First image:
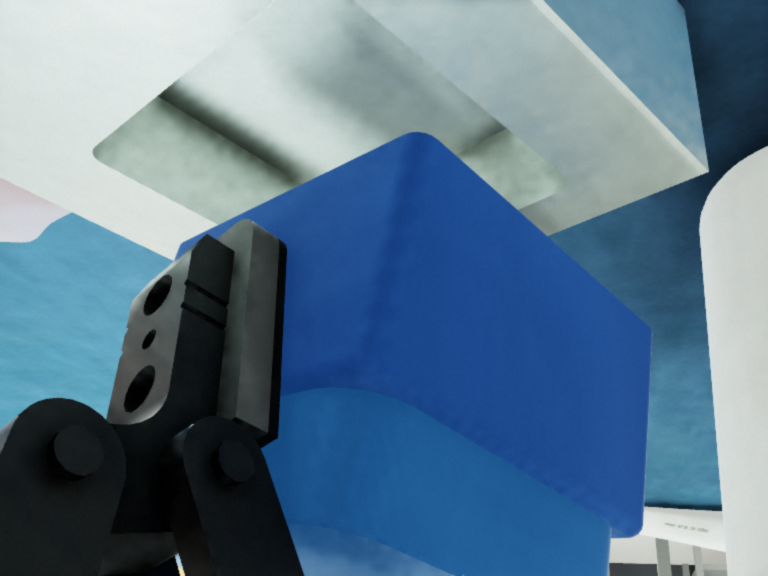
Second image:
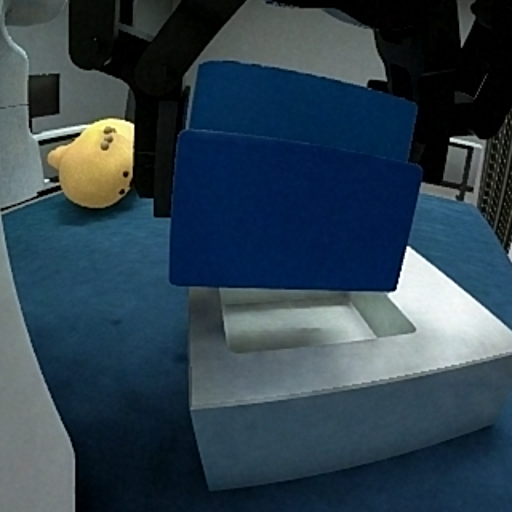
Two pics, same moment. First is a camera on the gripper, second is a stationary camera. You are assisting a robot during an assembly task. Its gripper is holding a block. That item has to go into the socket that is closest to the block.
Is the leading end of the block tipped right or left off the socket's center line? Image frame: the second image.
Left
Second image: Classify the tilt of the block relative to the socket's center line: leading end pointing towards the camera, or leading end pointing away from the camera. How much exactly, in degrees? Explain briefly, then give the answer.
If it were straight, the block would be seen about 67° from end-on
It's seen about 73° from end-on
Its tail end leans 73 - 67 = 6° away from the camera, so its leading end points towards the camera
Final answer: Towards, 6°
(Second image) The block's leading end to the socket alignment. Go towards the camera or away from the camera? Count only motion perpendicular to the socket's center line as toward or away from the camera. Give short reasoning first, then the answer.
The second image: leading end at (270, 252), socket at (305, 293)
The first image: leading end at (410, 288), socket at (328, 169)
Let g be the gap along the axis, d the offset away from the second image's camera, and s the offset to the right in the second image
s ≈ -13.7 mm
In the second image it looks 13.0 mm out along the axis: 0.88 g + 0.48 d + 0.03 s = 13.0
In the first image it looks 17.6 mm across the axis (right is positive): -0.8 d - 0.6 s = 17.6
Solving: g = 21.6 mm, d = -11.7 mm
Final answer: Away
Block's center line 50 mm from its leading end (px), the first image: (350, 561)
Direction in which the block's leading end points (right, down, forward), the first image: [0.20, -0.85, 0.49]
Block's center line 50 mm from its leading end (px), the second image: (292, 104)
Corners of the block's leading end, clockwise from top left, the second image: (179, 224), (327, 234), (400, 293), (167, 286)
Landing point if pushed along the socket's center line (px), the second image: (268, 307)
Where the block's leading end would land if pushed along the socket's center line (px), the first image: (415, 192)
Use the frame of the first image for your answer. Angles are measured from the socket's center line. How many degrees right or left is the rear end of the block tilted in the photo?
8° left.
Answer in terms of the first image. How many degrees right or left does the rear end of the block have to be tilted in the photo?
8° right.
